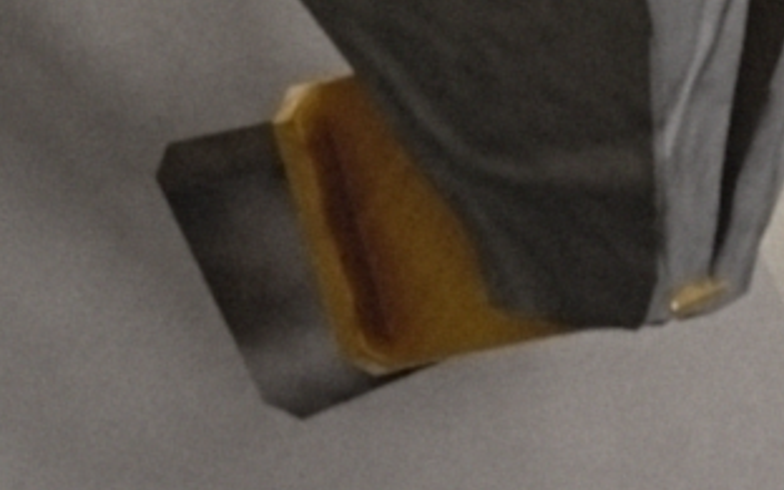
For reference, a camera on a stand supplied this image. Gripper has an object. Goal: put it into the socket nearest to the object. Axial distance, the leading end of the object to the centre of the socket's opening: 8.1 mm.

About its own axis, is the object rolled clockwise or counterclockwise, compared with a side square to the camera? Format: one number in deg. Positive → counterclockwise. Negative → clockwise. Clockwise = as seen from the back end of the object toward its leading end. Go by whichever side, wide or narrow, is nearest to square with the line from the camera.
+2
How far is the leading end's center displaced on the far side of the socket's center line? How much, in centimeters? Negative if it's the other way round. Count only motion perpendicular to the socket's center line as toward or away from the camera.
+0.01
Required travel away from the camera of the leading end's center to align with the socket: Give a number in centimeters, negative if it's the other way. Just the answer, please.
-0.01
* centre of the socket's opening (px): (379, 236)
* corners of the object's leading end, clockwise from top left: (259, 94), (572, 29), (637, 267), (344, 386)
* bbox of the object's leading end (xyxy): [259, 29, 637, 386]
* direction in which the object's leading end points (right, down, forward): [-0.87, 0.17, 0.47]
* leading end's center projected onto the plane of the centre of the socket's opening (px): (381, 238)
